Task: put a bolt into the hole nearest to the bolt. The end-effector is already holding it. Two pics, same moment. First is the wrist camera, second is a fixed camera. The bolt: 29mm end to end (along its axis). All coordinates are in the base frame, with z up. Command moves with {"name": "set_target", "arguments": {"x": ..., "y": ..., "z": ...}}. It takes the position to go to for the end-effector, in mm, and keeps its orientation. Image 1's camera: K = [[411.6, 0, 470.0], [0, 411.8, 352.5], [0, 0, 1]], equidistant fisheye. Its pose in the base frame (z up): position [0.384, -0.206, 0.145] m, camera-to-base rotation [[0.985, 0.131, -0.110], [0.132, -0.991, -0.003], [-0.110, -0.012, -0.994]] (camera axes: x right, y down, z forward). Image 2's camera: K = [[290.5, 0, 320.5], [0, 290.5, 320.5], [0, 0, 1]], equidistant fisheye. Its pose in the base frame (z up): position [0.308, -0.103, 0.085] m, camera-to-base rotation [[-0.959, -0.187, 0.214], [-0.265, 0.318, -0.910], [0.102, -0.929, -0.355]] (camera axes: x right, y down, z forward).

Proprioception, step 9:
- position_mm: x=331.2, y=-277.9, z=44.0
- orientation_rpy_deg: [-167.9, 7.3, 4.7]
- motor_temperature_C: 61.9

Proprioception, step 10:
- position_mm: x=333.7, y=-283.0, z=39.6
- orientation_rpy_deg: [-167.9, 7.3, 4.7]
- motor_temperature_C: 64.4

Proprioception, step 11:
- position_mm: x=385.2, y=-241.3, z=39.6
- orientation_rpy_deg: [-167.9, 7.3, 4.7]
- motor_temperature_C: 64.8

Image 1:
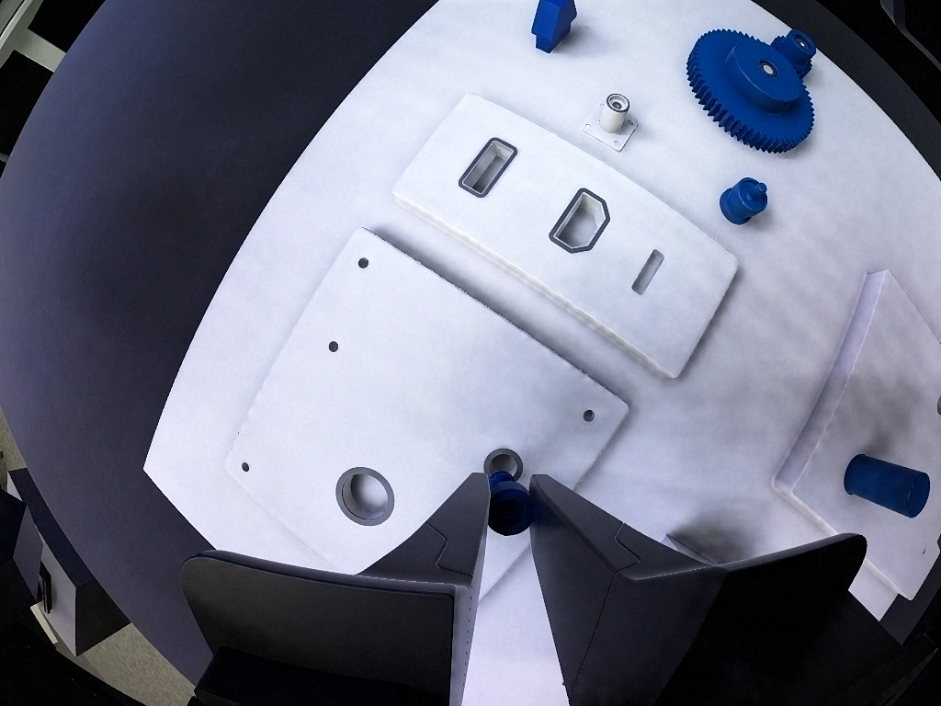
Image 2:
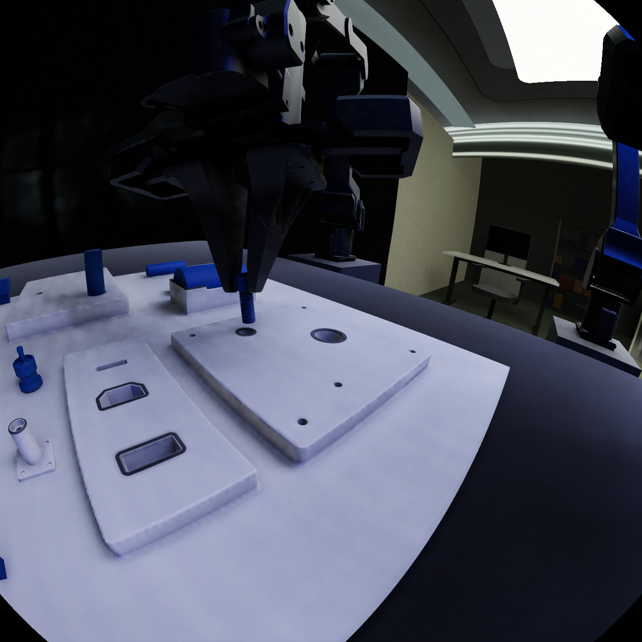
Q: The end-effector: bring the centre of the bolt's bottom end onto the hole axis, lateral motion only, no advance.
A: {"name": "set_target", "arguments": {"x": 385.2, "y": -237.6, "z": 39.6}}
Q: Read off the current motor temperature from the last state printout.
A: 64.8 C
